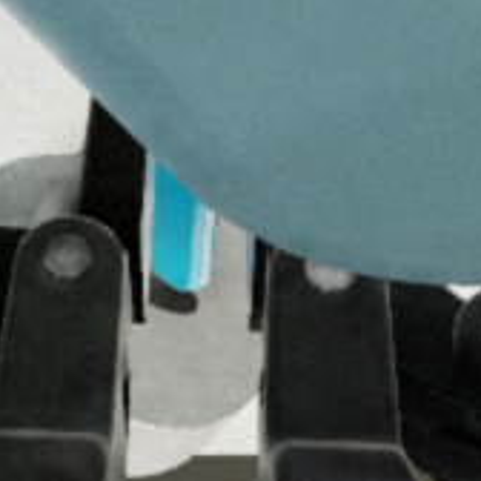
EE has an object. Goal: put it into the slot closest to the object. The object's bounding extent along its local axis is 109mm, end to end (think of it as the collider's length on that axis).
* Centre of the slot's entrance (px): (164, 293)
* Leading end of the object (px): (180, 285)
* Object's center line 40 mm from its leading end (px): (185, 198)
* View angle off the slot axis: 22°
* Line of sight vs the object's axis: 20°
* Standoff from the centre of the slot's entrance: 14.8 mm
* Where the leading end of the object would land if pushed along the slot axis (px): (164, 309)
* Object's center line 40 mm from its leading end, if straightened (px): (232, 204)

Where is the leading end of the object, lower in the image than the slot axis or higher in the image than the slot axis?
Lower

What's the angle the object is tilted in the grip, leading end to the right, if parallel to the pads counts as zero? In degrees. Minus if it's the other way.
-2

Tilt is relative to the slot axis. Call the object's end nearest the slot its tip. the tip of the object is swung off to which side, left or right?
right

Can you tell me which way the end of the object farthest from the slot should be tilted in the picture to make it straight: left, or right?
Right
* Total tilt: 11°
